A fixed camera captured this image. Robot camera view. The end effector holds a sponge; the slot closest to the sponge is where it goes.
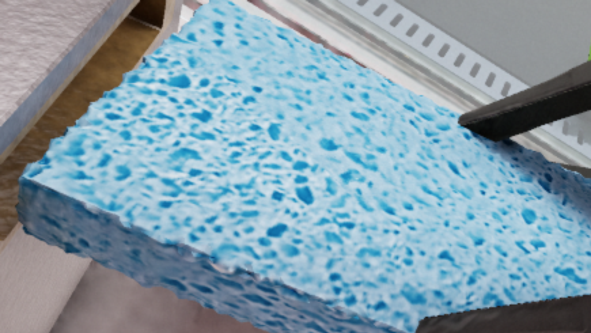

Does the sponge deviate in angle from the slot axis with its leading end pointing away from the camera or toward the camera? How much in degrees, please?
6° away
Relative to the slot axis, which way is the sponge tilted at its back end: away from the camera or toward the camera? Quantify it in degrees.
6° toward
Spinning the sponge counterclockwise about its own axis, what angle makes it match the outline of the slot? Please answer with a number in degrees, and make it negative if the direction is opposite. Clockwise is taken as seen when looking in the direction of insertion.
0
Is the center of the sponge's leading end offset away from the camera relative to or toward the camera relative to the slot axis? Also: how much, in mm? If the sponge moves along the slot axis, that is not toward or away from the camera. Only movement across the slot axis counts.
0.3 mm away
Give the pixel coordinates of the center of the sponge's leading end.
(129, 91)
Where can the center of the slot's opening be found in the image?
(99, 82)
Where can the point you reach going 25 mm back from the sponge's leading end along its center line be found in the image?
(242, 142)
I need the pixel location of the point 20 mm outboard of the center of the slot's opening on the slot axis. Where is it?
(196, 119)
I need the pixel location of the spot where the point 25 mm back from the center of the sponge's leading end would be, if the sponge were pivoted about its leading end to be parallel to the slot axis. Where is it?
(246, 136)
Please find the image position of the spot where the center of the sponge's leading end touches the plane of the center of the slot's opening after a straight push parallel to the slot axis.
(100, 80)
